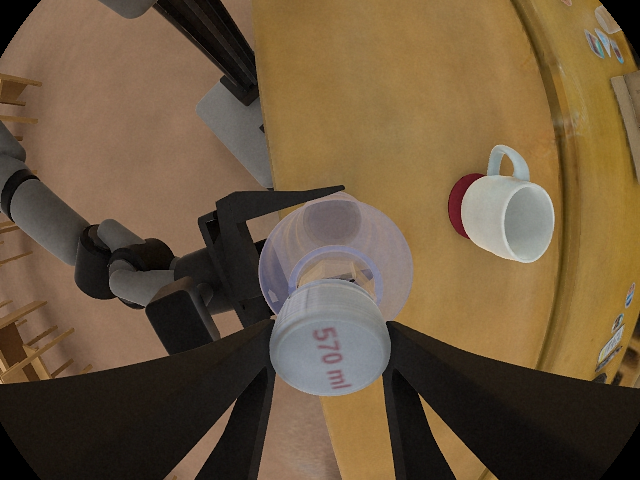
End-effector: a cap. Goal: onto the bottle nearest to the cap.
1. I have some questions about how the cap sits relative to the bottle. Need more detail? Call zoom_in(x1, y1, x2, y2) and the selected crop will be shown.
zoom_in(250, 210, 420, 380)
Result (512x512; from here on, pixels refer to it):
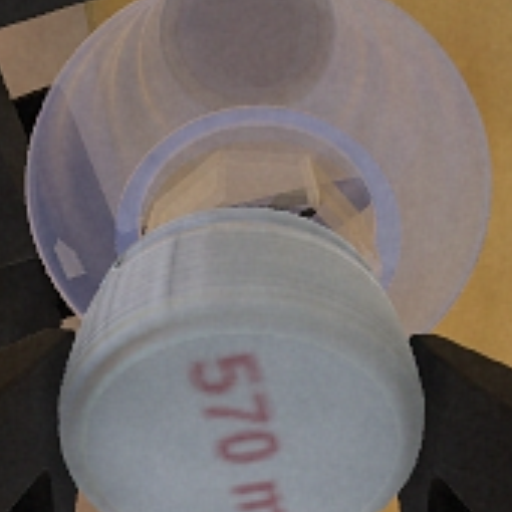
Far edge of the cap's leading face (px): (240, 445)
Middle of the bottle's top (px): (258, 305)
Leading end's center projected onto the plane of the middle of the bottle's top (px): (240, 328)
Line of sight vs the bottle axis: 28 deg

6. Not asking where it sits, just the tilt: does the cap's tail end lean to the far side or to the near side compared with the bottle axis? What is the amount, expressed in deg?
5 deg to the far side

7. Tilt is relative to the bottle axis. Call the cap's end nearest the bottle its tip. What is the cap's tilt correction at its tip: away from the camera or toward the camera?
The tip needs 5° away from the camera.
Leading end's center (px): (240, 337)
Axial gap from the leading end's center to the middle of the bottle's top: 2 mm
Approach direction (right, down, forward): [0.04, -0.20, 0.98]
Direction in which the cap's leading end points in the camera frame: [0.02, -0.29, 0.96]
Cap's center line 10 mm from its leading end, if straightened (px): (239, 389)

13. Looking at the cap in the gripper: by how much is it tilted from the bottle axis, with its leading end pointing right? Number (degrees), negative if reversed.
-1

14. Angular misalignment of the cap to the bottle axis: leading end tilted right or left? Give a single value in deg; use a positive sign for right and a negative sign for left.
-1

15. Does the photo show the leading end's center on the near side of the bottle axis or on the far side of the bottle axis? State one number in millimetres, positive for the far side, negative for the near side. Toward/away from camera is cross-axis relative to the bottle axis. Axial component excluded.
3
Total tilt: 5 deg
